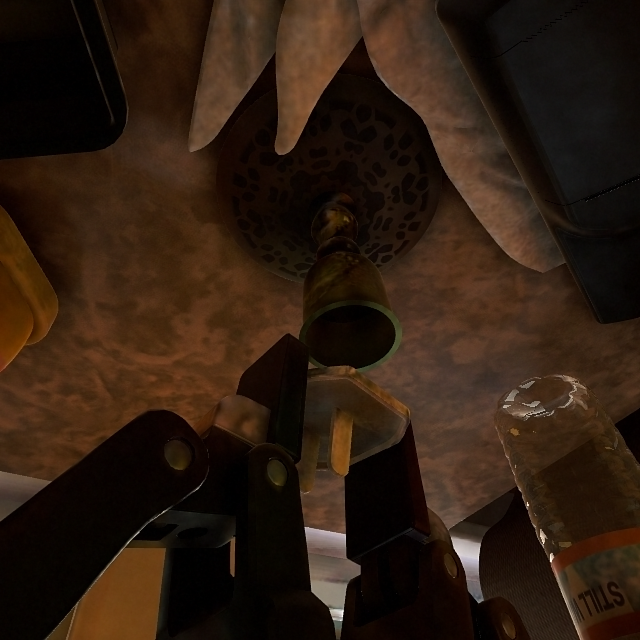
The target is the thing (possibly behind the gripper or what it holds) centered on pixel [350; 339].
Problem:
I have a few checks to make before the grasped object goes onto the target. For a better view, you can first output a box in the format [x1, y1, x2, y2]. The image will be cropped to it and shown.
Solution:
[190, 250, 510, 570]
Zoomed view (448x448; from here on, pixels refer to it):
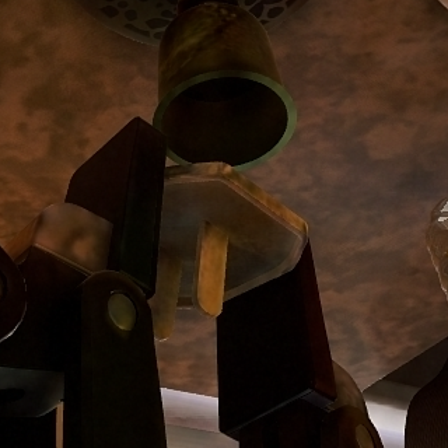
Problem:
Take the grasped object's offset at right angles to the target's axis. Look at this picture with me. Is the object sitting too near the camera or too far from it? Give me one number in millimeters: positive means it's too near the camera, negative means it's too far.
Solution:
-9.9 mm
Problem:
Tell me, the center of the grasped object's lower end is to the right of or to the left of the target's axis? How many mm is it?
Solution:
left, 8.8 mm
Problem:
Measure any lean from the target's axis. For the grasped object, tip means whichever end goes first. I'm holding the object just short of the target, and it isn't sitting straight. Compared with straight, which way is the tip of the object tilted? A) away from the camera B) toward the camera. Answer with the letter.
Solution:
A
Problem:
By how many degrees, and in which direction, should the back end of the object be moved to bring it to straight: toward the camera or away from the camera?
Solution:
2°, away from the camera
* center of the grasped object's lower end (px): [191, 235]
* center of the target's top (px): [224, 125]
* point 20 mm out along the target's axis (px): [235, 203]
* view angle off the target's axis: 45°
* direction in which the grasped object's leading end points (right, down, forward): [0.11, -0.66, 0.75]
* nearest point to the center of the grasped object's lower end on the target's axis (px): [234, 198]
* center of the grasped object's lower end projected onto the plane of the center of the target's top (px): [186, 162]
